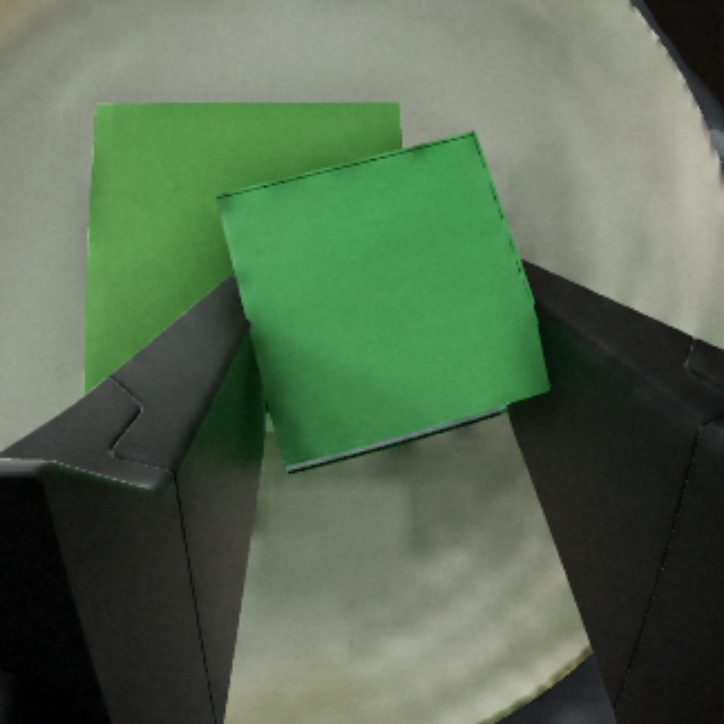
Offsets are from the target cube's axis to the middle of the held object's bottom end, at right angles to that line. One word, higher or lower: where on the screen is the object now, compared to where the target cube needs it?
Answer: lower
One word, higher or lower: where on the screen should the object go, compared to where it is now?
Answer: higher
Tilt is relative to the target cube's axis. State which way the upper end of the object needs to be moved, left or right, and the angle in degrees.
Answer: Right, 3 degrees
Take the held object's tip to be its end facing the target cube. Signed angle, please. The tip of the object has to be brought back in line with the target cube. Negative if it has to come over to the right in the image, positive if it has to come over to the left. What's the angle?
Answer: 3°
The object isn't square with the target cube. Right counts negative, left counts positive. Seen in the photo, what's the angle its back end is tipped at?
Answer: 3°
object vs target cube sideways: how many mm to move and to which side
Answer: 17 mm, left
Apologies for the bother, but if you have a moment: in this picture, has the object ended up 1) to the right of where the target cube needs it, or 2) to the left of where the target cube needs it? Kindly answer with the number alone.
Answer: 1
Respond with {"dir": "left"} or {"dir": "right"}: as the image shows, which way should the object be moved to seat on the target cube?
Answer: {"dir": "left"}
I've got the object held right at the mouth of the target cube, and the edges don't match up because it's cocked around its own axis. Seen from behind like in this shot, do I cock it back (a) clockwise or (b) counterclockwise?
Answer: a
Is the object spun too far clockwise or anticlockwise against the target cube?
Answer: anticlockwise
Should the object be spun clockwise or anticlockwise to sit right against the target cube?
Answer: clockwise
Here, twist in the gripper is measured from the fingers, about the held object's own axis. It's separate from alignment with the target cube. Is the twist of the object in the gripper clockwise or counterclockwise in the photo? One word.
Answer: counterclockwise
